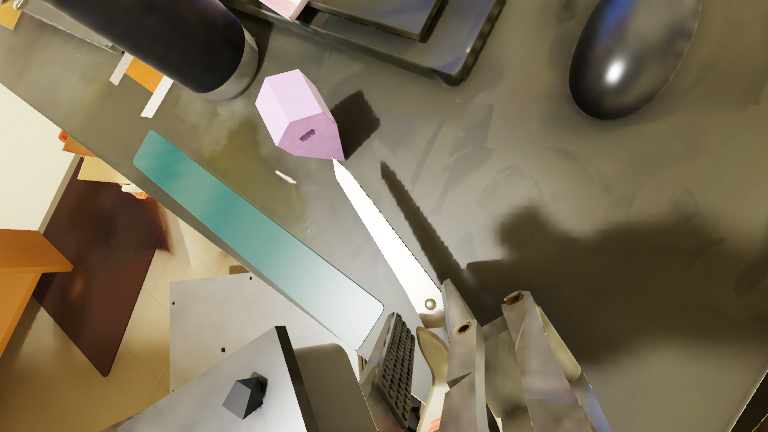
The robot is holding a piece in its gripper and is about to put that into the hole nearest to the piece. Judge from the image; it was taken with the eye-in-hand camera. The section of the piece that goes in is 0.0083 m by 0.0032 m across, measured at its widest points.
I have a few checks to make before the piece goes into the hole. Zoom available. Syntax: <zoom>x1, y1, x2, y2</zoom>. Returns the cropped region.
<zoom>260, 110, 360, 210</zoom>
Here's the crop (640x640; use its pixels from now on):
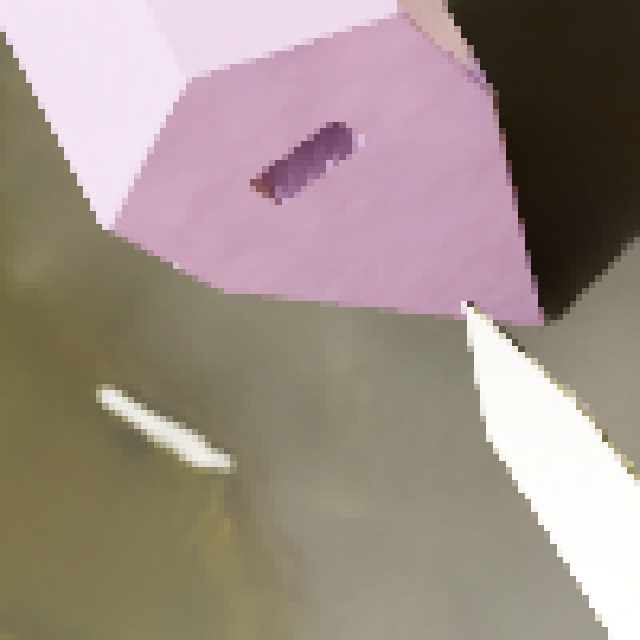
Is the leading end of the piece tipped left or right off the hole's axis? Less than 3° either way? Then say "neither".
neither
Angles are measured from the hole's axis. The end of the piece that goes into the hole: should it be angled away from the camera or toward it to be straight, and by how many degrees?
Away from the camera, 7°
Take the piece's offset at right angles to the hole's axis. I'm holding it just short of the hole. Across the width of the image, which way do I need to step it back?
To the left.
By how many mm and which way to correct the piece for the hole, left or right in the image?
7.6 mm left
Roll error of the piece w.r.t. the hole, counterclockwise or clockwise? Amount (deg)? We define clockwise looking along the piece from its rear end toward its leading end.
Unclear from this view: somewhere between 30° clockwise and 2° counterclockwise. A closer look or another angle would help.
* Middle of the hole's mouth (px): (307, 162)
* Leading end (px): (467, 300)
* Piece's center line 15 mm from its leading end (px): (539, 426)
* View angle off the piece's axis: 69°
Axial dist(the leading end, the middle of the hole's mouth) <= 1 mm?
No
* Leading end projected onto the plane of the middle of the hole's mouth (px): (370, 124)
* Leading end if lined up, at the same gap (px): (401, 339)
